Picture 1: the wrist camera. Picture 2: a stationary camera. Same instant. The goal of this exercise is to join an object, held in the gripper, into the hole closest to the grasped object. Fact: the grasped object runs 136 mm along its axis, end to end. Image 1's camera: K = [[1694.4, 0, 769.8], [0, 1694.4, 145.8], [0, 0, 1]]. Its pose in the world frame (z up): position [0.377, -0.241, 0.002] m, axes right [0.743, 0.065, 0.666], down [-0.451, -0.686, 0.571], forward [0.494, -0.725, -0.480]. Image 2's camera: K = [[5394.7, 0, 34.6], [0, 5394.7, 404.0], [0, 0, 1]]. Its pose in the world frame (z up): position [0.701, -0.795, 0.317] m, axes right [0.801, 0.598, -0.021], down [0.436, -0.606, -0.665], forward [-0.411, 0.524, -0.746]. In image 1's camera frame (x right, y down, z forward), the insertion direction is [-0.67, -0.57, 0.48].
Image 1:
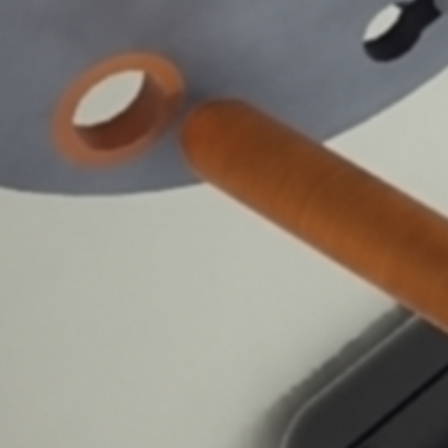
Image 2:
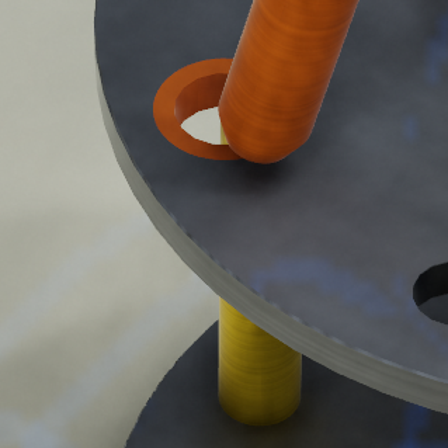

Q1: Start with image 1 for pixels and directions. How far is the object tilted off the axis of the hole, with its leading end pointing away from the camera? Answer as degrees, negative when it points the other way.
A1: 2

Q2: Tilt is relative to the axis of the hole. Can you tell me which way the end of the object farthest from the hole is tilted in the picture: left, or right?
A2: Right

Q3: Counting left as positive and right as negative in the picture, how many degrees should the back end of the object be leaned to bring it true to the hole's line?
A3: 13°

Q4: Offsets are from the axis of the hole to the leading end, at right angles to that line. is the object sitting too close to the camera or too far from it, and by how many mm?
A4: too far from the camera, 7.7 mm

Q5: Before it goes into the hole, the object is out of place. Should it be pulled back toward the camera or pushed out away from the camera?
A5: Pulled back

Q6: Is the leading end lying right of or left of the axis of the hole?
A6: Right

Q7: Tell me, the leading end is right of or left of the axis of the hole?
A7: Right
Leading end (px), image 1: (205, 128)
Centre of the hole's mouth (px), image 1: (120, 110)
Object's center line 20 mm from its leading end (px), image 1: (307, 189)
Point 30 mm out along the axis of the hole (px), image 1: (238, 248)
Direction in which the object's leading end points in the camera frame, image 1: [-0.80, -0.40, 0.44]
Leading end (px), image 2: (258, 137)
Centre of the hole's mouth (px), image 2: (224, 109)
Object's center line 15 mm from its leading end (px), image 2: (286, 56)
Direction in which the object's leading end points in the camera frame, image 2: [-0.20, 0.62, 0.76]
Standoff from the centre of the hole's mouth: 4.5 mm
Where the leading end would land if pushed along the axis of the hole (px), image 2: (257, 162)
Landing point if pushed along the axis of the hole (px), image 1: (188, 109)
